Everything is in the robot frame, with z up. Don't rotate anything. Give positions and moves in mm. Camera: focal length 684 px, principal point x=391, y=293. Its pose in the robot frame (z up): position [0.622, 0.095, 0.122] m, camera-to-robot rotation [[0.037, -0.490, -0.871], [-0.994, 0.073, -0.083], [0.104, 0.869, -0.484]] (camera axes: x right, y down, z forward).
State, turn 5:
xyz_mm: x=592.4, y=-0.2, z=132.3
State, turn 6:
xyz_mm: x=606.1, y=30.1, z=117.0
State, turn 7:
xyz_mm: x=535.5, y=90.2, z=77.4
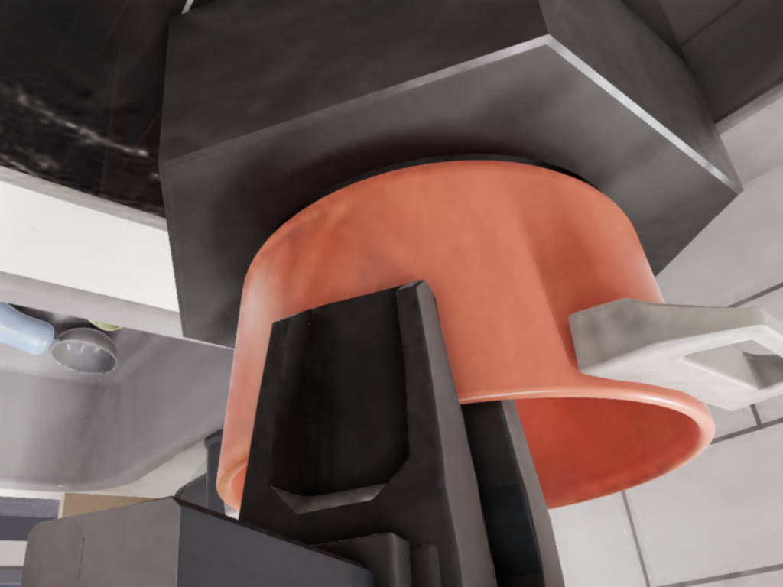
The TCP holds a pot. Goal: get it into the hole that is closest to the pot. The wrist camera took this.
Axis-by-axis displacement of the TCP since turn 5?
x=-56.9, y=90.4, z=-54.9

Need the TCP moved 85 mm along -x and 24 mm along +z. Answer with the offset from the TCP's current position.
x=-85.0, y=0.0, z=24.0
